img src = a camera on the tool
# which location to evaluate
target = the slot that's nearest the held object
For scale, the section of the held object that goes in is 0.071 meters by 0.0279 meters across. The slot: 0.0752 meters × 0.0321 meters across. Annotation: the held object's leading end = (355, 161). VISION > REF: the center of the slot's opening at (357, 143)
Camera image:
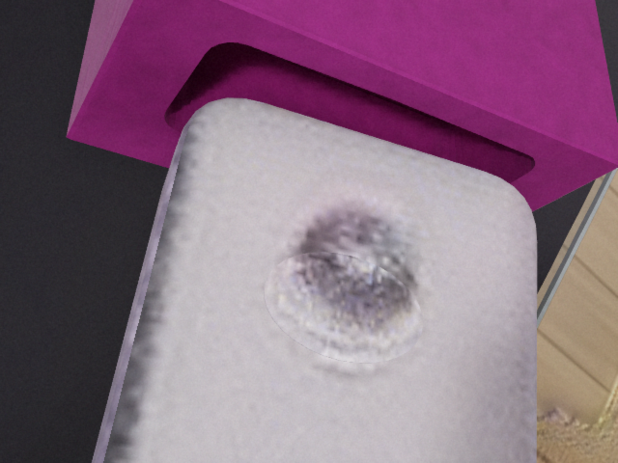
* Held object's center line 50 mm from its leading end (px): (323, 407)
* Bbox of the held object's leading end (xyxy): [204, 85, 515, 220]
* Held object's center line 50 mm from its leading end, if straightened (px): (354, 409)
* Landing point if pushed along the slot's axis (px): (355, 142)

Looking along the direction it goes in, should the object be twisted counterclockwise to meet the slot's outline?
No.

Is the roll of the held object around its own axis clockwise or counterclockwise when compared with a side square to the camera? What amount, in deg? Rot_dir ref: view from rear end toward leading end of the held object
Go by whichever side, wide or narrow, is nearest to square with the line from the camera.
Clockwise, 18°

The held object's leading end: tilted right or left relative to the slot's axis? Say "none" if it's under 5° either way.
Right

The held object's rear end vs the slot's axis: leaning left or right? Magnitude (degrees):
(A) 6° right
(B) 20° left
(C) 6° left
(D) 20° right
C

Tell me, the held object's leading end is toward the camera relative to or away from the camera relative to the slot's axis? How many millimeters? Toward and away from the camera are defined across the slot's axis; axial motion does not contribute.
0 mm
